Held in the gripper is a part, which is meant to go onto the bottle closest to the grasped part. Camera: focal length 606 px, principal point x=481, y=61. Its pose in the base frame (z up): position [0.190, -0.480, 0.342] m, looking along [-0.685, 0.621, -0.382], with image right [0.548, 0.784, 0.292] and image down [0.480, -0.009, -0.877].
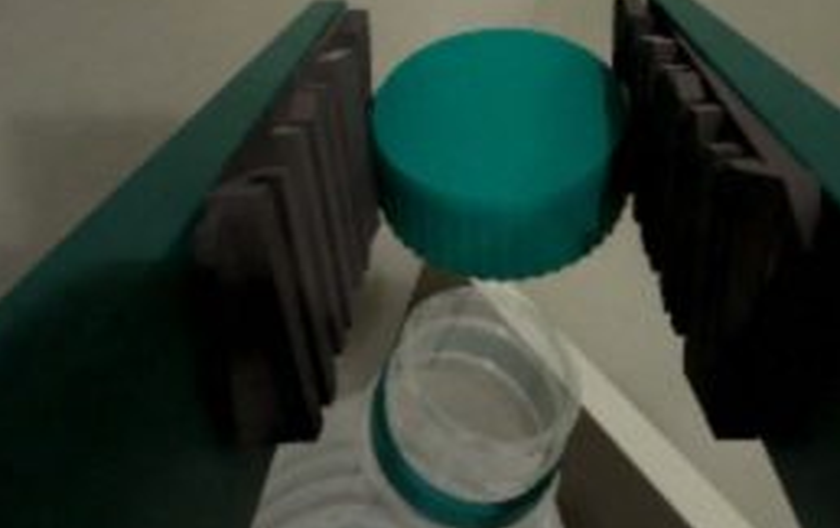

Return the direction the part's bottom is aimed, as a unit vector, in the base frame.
[-0.01, 0.42, -0.91]
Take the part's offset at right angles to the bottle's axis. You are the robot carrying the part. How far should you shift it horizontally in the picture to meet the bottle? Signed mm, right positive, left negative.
+8.4 mm
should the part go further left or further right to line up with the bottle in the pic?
further right
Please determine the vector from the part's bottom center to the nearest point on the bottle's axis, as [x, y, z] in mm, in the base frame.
[5.8, 6.1, 0.0]
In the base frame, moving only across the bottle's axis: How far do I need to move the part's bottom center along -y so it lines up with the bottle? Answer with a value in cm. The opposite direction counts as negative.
-0.61
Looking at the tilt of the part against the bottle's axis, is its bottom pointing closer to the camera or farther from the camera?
Farther
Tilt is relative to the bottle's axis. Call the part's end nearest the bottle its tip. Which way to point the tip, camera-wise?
Toward the camera.
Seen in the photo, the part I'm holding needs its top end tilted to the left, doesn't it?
No
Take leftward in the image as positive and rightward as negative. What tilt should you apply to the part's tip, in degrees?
15°
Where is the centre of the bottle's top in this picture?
x=493, y=356
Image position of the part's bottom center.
x=502, y=170
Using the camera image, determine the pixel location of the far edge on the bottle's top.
x=515, y=293
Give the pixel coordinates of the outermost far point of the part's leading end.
x=528, y=90
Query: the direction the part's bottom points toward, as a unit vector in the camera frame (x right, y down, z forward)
[0.06, 0.79, 0.61]
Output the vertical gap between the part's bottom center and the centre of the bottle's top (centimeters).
3.04
